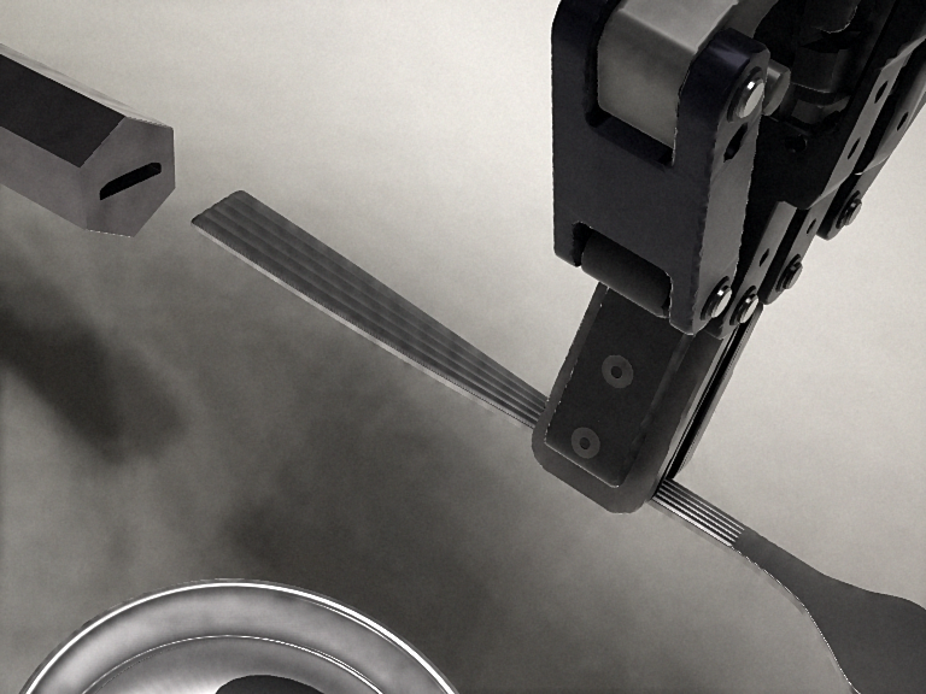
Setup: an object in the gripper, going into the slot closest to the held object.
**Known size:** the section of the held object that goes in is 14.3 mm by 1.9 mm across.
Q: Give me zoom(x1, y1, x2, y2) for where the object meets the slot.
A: zoom(10, 0, 470, 460)
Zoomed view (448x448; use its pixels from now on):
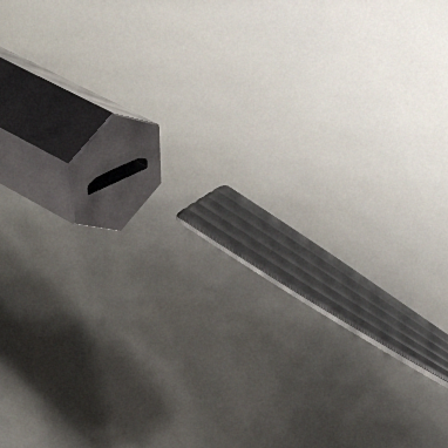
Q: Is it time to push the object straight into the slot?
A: Not yet. Tilt the object's tail end 5° up in the image and 10° towards the camera, pivoting on its leading end. Roll it 3° clockwise, as seen from its tail end. Shift the object 2.9 mm down in the image. Then slide it straight in.
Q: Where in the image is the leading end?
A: (198, 199)
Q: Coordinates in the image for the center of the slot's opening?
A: (117, 174)
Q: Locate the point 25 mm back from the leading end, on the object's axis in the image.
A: (299, 265)
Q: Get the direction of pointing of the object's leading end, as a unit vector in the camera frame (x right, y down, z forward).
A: [-0.79, -0.52, 0.32]
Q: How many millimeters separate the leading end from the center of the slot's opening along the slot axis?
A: 21.3 mm
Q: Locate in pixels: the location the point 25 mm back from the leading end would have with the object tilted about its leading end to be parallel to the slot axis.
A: (294, 249)
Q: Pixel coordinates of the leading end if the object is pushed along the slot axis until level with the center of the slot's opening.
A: (122, 160)
